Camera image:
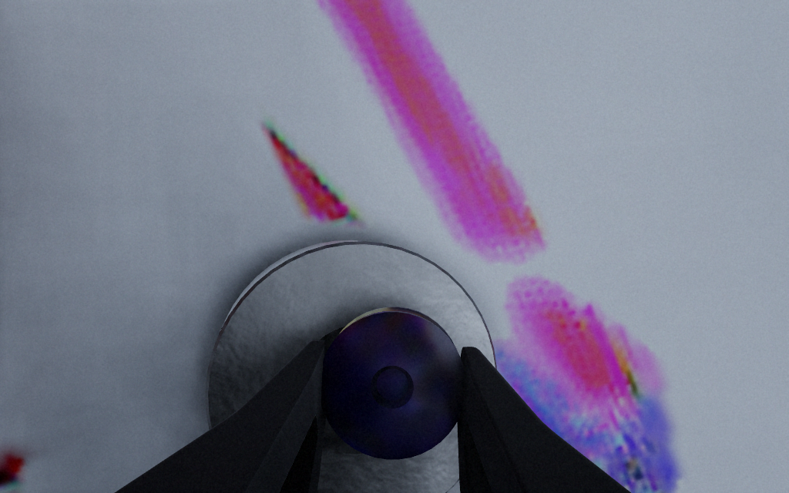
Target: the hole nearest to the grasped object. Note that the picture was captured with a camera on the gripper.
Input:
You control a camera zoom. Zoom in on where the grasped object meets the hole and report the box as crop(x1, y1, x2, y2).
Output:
crop(260, 170, 580, 490)
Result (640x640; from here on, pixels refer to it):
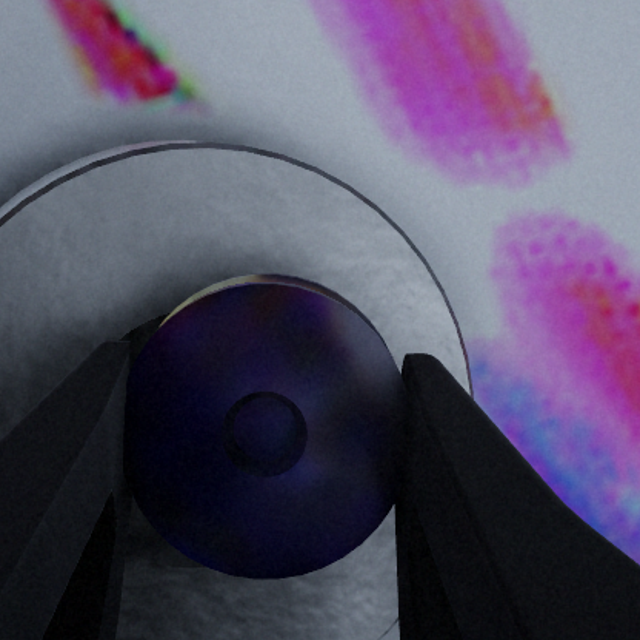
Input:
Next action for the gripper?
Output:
Tilt the grasped object's tail end 14° right, pivoting on its leading end. Shift the grasped object 6 mm left and 5 mm down in the image. Then slide it straight in.
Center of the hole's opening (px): (200, 438)
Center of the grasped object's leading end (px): (267, 406)
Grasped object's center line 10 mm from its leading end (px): (264, 430)
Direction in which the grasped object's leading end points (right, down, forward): [0.02, 0.00, 1.00]
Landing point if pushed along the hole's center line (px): (251, 389)
